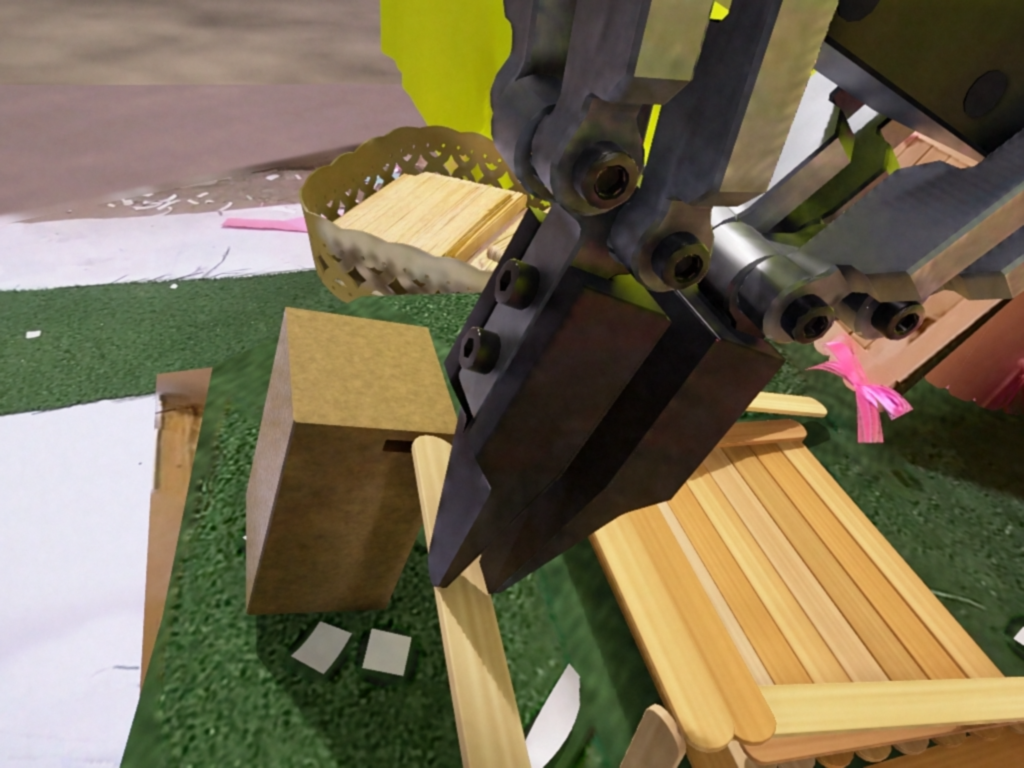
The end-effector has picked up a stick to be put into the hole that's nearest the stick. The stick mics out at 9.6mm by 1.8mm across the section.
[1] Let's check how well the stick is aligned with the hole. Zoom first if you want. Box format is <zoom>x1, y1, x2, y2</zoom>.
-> <zoom>370, 360, 530, 520</zoom>
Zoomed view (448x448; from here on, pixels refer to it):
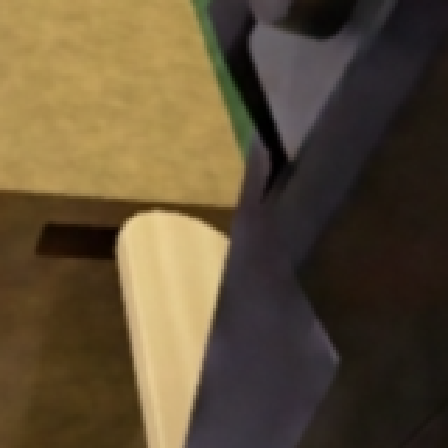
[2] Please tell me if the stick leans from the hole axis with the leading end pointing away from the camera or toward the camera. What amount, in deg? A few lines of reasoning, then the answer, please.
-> Leading end at [174, 221]
10 mm back along its center line: [193, 317]
If it were straight, that would be at [202, 322]
The difference has a component of 5.9 px toward the camera
At about 9.46 px/mm, that's 5.9 / 9.46 = 0.6 mm
Its rear end leans asin(0.6 / 10) = 3° that way, so its leading end points away from the camera
Answer: away, 3°
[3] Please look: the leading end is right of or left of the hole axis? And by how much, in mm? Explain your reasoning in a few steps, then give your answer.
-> Leading end at [174, 221], hole at [112, 243]
Gap along the axis ≈ 1.9 mm
Pushed straight in, it lands at [169, 203]
Its miss has a component of 65.4 px right
Scale that way ≈ 13.64 px/mm
Offset = 65.4 / 13.64 = 4.8 mm
Answer: right, 4.8 mm
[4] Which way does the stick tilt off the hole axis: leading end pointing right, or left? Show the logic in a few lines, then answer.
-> Leading end at [174, 221]
10 mm back along its center line: [193, 317]
If it were straight, that would be at [202, 322]
The difference has a component of 7.3 px left
At about 14.56 px/mm, that's 7.3 / 14.56 = 0.5 mm
Its rear end leans asin(0.5 / 10) = 3° that way, so its leading end points right
Answer: right
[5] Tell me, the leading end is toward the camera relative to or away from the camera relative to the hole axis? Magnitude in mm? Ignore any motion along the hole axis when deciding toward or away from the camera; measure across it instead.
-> toward, 2.6 mm
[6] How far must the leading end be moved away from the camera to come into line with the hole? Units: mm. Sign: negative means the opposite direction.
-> 2.6
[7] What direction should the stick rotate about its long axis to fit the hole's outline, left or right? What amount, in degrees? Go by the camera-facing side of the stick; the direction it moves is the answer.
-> left, 9°
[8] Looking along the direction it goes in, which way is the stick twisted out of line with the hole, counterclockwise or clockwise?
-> It's twisted 9° clockwise out of line.
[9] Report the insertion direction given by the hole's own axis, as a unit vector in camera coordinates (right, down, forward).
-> [-0.28, -0.64, 0.72]
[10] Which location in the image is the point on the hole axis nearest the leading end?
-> [116, 262]
